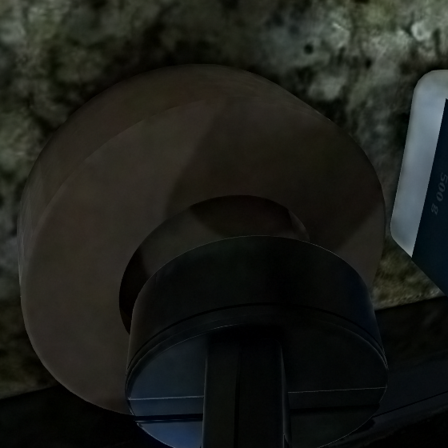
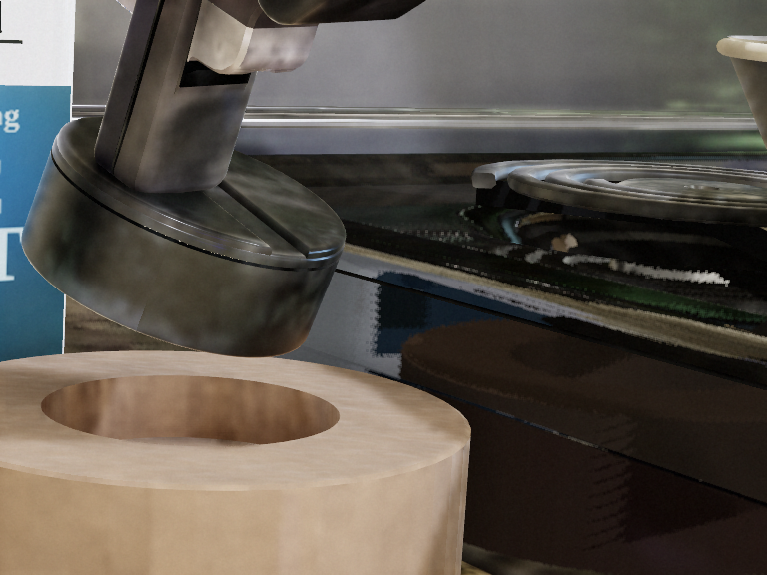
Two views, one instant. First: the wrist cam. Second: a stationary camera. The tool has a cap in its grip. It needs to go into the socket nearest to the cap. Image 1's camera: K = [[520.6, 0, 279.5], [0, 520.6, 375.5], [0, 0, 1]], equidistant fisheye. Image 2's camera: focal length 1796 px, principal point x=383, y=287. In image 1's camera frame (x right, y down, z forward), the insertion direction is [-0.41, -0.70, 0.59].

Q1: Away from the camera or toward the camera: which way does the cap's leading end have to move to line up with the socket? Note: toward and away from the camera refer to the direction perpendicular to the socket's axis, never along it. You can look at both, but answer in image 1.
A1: away
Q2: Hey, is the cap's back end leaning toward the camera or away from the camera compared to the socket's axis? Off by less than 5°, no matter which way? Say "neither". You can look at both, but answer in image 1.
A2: neither
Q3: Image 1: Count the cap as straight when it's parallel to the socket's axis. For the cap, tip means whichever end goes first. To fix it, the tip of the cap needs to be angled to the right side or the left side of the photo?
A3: It needs to be angled to the left side.
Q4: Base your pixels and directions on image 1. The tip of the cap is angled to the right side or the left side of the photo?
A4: It is angled to the right side.
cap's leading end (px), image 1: x=252, y=324
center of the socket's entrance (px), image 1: x=220, y=287
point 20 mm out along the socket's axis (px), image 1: x=248, y=335
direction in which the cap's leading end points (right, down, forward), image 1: [-0.09, -0.83, 0.55]
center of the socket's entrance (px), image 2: x=191, y=408
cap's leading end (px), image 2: x=165, y=285
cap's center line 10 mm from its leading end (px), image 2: x=184, y=237
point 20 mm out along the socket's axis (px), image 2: x=196, y=304
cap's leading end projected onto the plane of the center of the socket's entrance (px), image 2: x=160, y=413
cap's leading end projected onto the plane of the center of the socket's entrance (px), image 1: x=217, y=266
